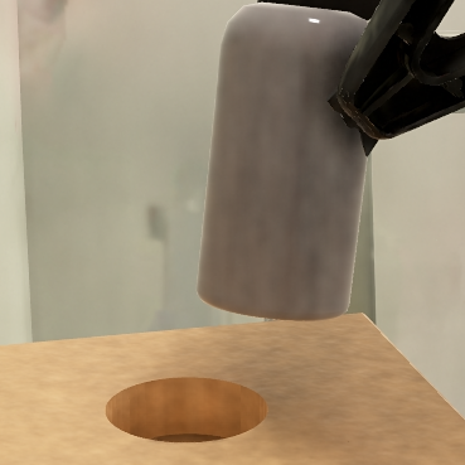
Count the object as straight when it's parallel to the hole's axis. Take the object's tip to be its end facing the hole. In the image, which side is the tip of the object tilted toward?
Left
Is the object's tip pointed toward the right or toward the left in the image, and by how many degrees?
Toward the left, 5.8°
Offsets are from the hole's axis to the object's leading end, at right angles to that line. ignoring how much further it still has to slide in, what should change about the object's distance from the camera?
make it closer
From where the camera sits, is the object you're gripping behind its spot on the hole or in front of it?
Behind
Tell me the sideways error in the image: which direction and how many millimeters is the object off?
Right, 16 mm
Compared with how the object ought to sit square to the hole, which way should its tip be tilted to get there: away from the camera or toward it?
Away from the camera
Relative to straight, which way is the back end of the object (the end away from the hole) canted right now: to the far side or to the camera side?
Far side
